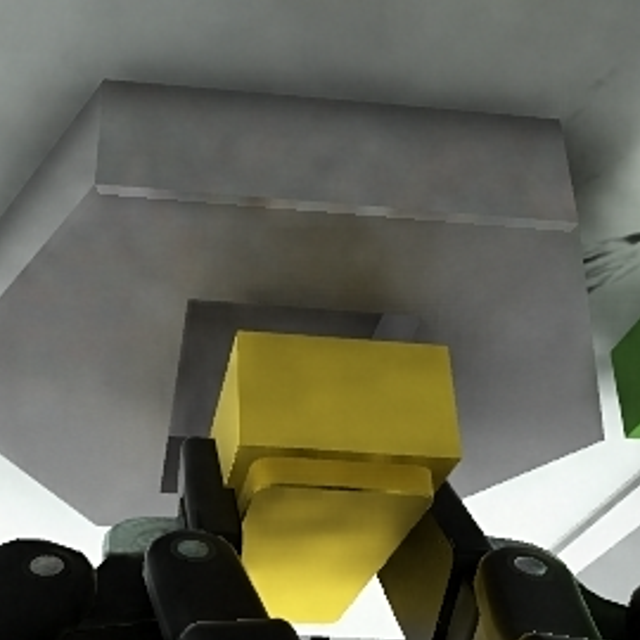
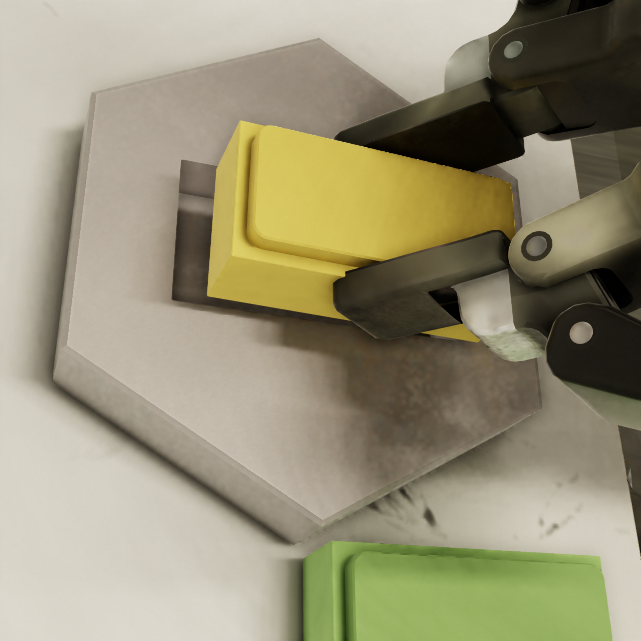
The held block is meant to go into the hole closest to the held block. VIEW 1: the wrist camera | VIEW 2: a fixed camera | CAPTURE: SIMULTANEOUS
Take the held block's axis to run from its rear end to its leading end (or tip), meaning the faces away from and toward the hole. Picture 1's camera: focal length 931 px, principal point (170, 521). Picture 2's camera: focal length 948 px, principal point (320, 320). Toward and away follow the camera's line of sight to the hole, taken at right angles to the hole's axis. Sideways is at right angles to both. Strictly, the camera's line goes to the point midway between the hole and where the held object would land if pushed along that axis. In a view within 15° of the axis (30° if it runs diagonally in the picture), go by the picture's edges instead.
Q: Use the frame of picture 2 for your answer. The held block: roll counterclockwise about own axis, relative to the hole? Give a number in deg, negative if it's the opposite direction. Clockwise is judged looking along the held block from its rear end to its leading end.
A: -1.1
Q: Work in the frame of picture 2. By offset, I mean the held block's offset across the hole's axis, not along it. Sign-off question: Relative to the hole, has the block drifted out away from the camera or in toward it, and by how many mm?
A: In toward the camera, 2 mm
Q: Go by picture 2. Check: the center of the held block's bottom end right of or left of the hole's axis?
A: Right
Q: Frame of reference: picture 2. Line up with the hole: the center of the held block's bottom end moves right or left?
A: Left
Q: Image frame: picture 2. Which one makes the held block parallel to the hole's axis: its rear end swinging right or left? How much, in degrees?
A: Left, 1.2°
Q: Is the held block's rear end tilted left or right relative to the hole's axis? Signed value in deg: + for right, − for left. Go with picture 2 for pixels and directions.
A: 1.2
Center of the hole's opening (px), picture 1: (268, 420)
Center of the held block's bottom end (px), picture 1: (297, 443)
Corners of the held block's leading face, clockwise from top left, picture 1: (237, 329), (448, 345), (339, 523), (189, 514)
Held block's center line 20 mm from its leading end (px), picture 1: (301, 546)
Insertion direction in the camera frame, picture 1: [0.03, -0.91, 0.40]
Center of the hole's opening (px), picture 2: (321, 251)
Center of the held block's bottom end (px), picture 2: (348, 256)
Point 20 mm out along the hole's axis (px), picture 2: (351, 208)
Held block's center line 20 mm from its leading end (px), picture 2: (384, 214)
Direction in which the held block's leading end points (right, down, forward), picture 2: [-0.35, 0.39, 0.86]
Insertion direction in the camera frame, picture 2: [-0.33, 0.40, 0.85]
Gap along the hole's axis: 7 mm
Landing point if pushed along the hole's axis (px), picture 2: (338, 270)
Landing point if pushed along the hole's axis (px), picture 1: (296, 410)
